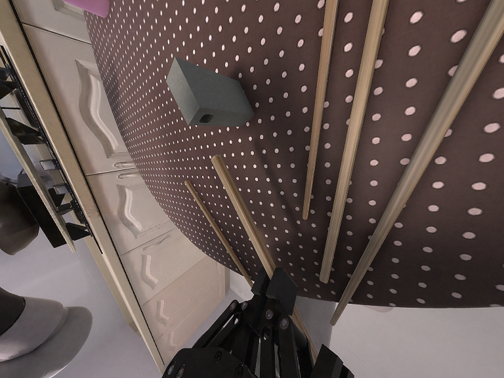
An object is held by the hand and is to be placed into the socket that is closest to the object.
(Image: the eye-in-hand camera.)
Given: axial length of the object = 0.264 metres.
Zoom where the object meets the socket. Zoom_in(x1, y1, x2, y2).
zoom_in(170, 80, 300, 210)
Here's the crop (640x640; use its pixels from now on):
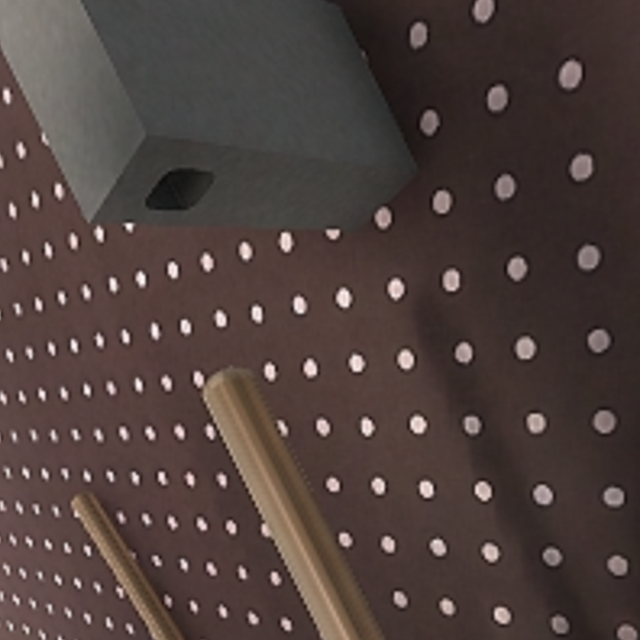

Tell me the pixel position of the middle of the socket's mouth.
x=180, y=190

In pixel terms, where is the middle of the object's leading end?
x=222, y=374

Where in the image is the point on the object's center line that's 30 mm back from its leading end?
x=318, y=567

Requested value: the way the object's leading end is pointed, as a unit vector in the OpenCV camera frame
[-0.44, -0.90, 0.00]

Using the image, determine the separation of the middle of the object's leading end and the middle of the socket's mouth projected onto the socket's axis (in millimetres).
21.8 mm

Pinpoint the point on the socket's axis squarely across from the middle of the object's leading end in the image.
x=254, y=341

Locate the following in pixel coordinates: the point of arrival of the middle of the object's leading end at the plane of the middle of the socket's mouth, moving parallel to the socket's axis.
x=153, y=233

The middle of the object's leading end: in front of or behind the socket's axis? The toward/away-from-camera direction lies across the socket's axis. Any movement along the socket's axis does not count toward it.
behind

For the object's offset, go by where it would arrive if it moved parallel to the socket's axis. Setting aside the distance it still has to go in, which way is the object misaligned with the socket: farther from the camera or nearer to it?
Farther

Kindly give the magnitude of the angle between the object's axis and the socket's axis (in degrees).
0 degrees
